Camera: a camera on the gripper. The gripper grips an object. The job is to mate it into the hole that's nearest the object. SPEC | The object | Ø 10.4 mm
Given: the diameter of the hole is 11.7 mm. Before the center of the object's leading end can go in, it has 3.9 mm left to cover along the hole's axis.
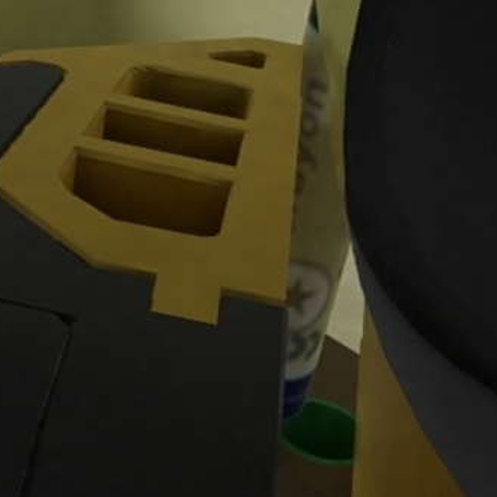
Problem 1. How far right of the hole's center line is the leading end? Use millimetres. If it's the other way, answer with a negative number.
-7.8
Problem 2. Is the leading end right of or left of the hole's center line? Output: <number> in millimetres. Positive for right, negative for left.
-7.8
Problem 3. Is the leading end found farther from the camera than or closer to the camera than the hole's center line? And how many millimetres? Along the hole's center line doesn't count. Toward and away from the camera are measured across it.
Closer, 3.5 mm
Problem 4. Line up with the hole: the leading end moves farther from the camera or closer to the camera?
Farther
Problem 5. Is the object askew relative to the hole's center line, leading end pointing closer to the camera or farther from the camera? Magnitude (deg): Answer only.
Farther, 8°
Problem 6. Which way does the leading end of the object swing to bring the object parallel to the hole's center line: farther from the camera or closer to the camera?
Closer
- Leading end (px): [261, 398]
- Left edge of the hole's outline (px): [275, 415]
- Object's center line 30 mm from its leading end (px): [315, 192]
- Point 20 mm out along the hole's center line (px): [358, 288]
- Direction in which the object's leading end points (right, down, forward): [-0.16, 0.88, 0.44]
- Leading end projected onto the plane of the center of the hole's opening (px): [255, 425]
